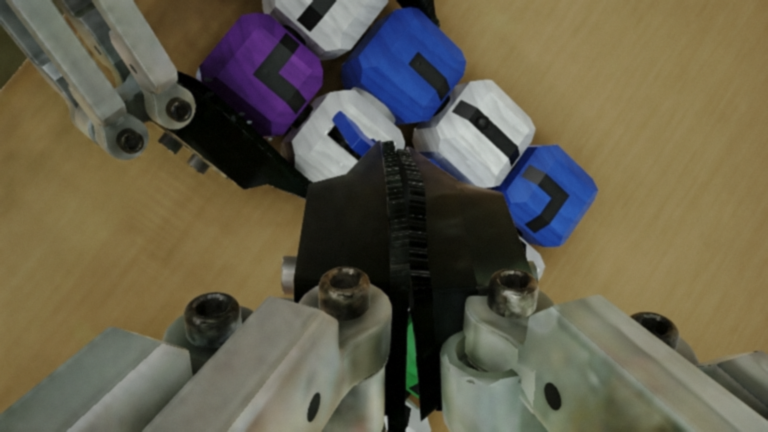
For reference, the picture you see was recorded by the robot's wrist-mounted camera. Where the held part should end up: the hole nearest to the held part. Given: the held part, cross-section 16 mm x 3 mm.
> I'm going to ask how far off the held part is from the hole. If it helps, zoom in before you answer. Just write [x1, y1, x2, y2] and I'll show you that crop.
[260, 40, 440, 220]
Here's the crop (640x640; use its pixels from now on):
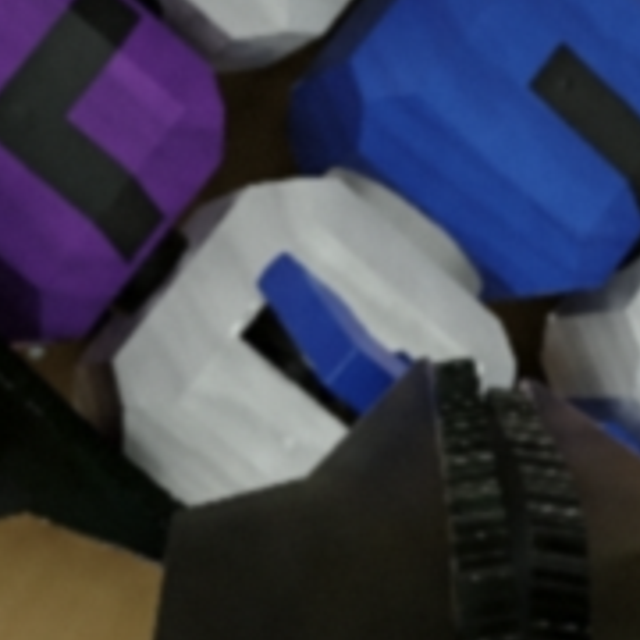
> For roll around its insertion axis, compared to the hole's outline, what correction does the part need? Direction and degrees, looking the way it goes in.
Clockwise 2°
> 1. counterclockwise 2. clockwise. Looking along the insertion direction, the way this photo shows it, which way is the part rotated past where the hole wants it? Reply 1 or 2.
1
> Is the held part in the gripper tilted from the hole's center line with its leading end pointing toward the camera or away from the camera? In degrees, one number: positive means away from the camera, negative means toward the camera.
4
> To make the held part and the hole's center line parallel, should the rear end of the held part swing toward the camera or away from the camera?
Away
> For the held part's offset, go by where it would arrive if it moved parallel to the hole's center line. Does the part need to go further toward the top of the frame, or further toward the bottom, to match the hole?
Further toward the bottom
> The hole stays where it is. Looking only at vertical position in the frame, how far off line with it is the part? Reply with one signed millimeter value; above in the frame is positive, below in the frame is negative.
+4 mm
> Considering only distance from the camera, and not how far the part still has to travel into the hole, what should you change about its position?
Move it farther from the camera
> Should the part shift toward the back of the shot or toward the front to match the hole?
Toward the back
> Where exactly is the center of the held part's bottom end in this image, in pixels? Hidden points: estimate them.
(347, 327)
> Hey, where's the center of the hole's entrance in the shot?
(333, 384)
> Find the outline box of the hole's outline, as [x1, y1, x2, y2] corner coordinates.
[239, 299, 424, 468]
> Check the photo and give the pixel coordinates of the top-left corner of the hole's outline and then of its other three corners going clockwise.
(269, 299), (424, 431), (396, 468), (239, 337)
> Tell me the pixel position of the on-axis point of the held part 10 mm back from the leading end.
(385, 376)
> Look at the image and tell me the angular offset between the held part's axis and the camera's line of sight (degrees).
23°
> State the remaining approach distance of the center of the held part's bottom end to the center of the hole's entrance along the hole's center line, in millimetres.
31 mm
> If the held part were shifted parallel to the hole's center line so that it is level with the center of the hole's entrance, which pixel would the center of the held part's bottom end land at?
(234, 342)
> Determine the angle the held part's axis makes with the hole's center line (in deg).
20°
